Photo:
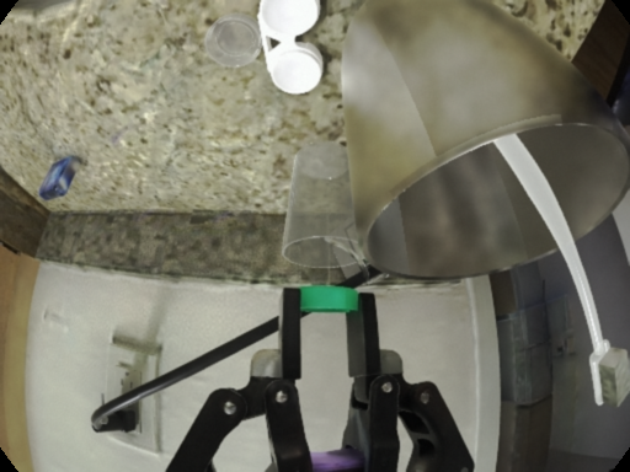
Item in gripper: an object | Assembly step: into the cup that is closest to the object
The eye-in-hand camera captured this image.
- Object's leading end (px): [325, 290]
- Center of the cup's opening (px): [324, 254]
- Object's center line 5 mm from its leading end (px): [325, 301]
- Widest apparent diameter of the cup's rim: 82 px
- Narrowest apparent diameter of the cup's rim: 30 px
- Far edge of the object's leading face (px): [325, 294]
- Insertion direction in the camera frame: [0.01, -0.90, 0.43]
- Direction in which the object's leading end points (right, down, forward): [0.04, -0.94, 0.35]
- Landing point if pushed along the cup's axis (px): [325, 232]

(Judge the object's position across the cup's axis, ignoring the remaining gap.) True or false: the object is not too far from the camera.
True

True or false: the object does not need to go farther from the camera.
False

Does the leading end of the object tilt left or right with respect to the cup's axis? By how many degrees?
Right, 2°

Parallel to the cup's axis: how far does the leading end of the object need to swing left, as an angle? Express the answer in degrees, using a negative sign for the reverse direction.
+2

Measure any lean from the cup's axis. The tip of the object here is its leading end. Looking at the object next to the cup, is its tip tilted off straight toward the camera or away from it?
Its tip is tilted off toward the camera.

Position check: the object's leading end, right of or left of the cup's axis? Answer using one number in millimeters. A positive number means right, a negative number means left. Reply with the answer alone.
+0.3
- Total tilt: 5°
